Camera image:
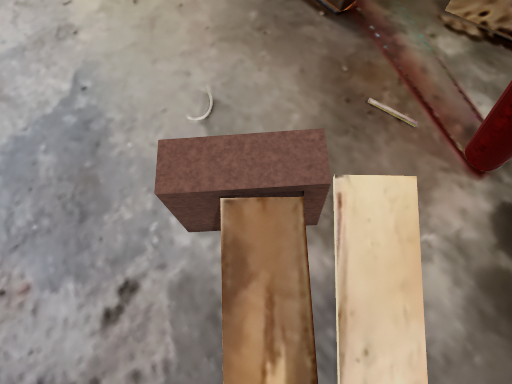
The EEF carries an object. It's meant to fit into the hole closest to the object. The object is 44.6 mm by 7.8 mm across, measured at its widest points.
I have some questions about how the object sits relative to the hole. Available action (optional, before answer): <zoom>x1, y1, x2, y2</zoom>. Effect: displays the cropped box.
<zoom>100, 84, 400, 384</zoom>
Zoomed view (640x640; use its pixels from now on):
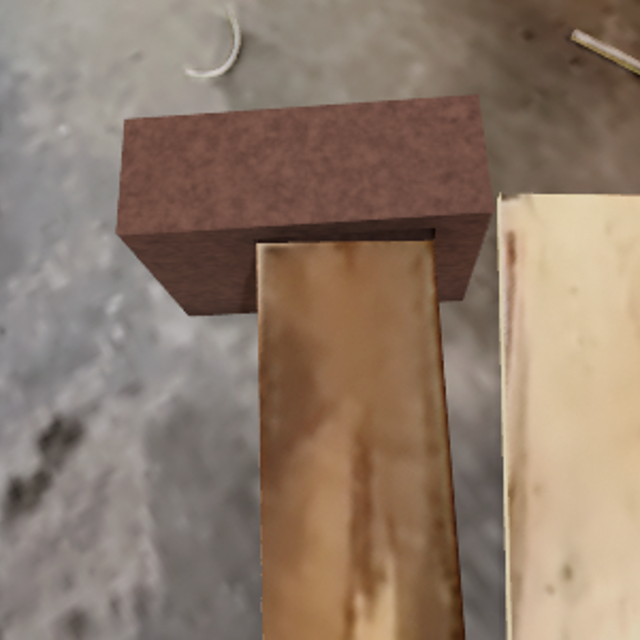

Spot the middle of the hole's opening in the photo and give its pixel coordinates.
(344, 239)

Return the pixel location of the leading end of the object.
(345, 244)

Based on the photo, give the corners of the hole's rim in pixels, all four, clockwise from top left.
(252, 239), (436, 227), (434, 240), (258, 251)

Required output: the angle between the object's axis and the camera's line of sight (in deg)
69

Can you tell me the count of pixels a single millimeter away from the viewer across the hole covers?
1.5

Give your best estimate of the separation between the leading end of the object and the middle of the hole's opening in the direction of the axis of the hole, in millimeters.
0.6

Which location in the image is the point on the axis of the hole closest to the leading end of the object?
(344, 242)

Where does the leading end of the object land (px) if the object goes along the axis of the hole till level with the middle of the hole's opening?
(345, 242)
